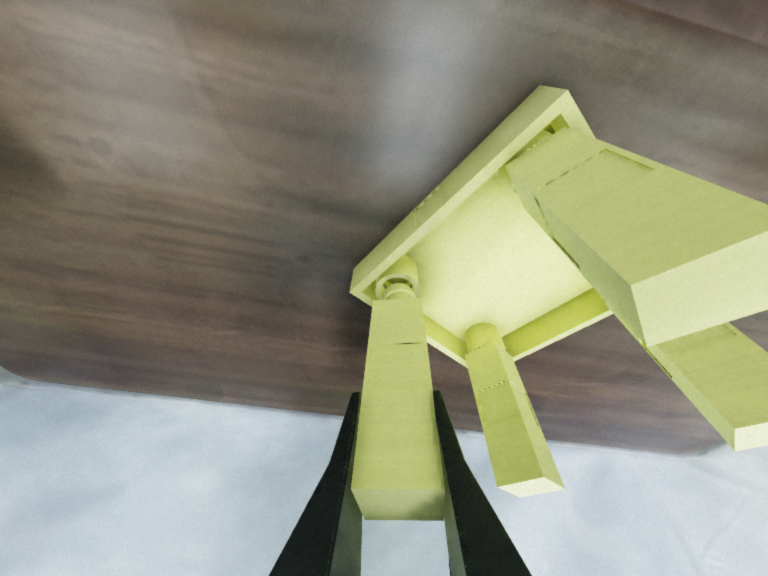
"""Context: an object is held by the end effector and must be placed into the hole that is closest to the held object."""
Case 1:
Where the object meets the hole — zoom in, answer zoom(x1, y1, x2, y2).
zoom(320, 260, 480, 420)
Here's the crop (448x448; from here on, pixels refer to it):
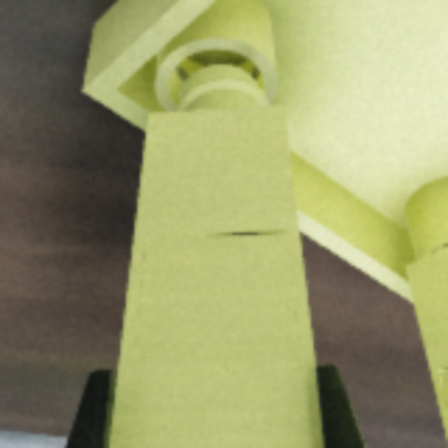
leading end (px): (219, 96)
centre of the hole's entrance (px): (216, 86)
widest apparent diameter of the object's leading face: 80 px
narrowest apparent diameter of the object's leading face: 64 px
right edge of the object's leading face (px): (260, 95)
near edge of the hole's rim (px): (215, 48)
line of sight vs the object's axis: 36 degrees
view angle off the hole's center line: 40 degrees
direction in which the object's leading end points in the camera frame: [0.04, -0.57, 0.82]
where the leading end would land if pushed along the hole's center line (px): (219, 86)
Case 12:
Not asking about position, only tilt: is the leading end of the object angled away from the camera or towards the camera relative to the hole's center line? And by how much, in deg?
away, 5 degrees
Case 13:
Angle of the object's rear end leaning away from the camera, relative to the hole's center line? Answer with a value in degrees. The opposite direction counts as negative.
-5
